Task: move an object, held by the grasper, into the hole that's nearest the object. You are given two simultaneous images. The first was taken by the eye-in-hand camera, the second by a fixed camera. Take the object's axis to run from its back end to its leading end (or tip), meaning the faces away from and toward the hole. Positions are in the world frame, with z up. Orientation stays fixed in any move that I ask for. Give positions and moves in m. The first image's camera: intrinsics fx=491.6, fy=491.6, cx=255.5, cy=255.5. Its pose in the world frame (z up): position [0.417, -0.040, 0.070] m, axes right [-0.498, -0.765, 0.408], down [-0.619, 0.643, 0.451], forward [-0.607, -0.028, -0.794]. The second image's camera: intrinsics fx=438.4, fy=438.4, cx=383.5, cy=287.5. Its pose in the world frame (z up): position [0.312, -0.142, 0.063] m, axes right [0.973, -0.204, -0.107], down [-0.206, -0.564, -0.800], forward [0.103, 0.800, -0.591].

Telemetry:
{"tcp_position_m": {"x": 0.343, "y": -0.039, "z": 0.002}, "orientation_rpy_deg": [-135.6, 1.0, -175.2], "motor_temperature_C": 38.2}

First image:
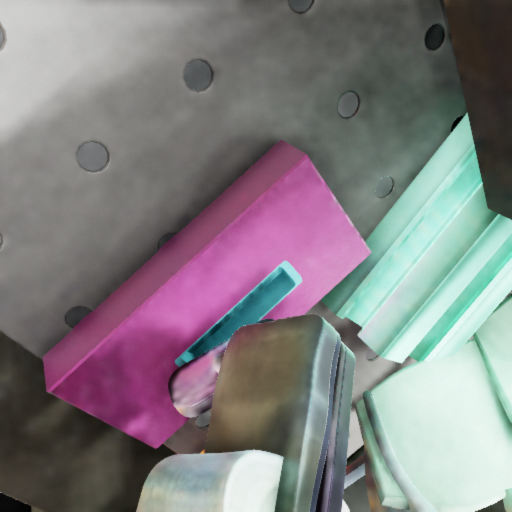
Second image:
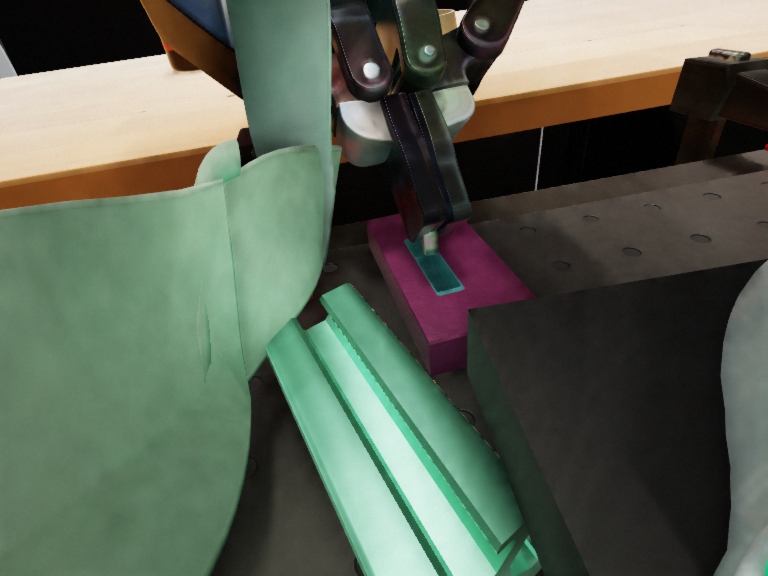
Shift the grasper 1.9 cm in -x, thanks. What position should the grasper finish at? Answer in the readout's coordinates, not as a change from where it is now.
{"x": 0.324, "y": -0.039, "z": 0.002}
